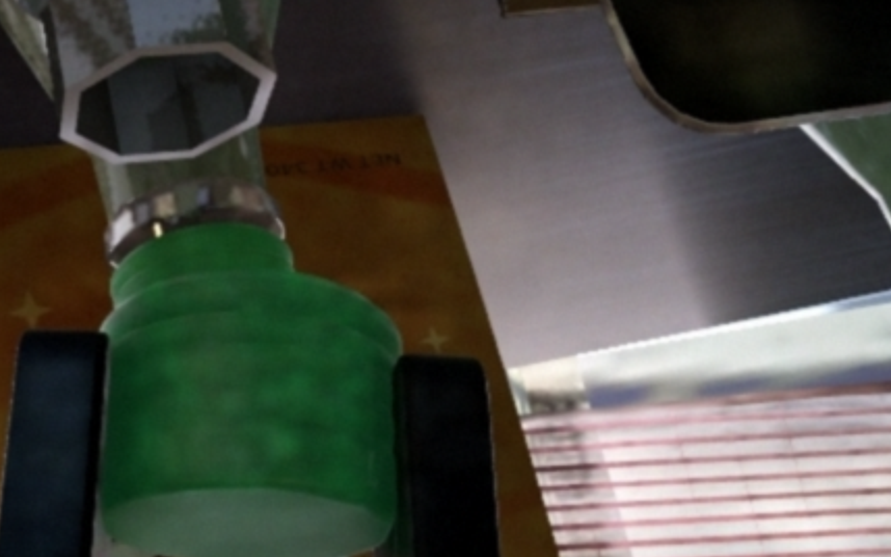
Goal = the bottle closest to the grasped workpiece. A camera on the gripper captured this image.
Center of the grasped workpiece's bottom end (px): (250, 325)
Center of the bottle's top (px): (167, 106)
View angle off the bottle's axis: 58.7 degrees
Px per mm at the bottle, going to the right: 11.0
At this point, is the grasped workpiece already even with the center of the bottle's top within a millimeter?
No
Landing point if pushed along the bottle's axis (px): (204, 115)
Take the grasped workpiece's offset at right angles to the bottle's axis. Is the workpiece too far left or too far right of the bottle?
right
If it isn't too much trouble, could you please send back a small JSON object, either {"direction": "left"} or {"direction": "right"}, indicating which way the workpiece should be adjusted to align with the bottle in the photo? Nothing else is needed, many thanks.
{"direction": "left"}
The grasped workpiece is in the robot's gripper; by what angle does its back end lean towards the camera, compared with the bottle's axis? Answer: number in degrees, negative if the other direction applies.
3.0
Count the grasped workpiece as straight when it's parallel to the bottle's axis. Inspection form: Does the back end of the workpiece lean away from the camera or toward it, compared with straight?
The back end leans 3.0° toward the camera.
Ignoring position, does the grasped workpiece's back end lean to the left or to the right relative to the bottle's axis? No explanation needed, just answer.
Left
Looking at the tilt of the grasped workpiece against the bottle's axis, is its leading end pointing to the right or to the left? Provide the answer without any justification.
Right
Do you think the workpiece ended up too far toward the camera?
No
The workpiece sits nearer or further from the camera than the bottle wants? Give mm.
Further, 2.9 mm.
